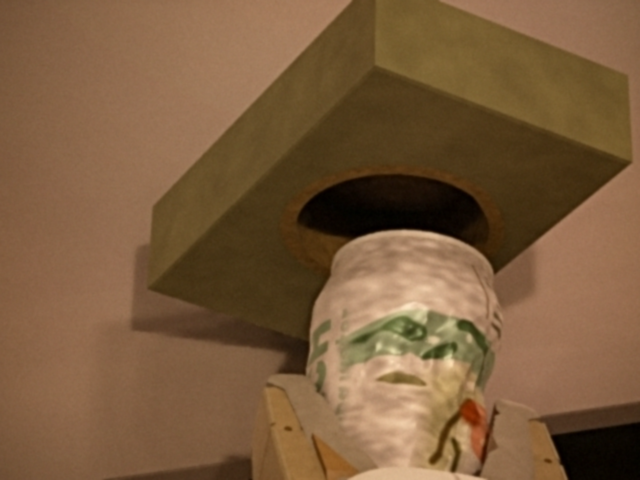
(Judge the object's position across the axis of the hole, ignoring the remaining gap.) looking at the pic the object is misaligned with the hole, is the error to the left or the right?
to the right
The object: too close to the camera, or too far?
Too far
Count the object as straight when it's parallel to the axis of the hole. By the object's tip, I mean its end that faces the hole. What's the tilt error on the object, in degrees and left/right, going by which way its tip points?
4° right
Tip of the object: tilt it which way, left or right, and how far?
4° to the left
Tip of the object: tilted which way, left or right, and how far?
4° to the right
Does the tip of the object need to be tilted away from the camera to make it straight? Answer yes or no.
yes
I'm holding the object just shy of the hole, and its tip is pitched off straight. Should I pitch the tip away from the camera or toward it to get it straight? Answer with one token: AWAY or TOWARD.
AWAY
